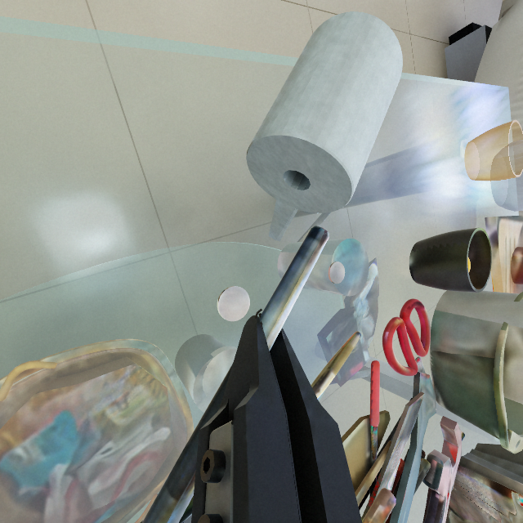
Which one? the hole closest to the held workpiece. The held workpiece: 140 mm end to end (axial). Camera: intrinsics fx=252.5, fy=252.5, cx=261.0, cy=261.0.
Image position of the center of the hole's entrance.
[296, 180]

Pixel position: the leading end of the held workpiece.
[322, 228]

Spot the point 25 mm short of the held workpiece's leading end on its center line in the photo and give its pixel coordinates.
[287, 291]

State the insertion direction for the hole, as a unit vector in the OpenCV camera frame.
[0.42, -0.88, 0.24]

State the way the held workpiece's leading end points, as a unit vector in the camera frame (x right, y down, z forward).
[0.48, -0.88, -0.04]

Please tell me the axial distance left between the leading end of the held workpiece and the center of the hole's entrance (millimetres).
17.9

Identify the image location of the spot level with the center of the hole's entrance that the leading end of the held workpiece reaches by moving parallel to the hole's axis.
[340, 186]

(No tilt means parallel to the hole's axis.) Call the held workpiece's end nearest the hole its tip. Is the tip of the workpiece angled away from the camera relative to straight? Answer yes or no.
no

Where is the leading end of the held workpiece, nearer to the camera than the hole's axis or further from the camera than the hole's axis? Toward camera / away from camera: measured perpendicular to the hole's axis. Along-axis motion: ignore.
nearer

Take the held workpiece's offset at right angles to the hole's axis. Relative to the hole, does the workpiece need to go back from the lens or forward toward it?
Back from the lens, 7.1 mm.

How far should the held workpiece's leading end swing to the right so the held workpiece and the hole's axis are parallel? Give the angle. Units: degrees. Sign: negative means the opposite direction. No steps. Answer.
-4.2

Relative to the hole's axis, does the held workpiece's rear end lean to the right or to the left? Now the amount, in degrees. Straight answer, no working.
4.2° left
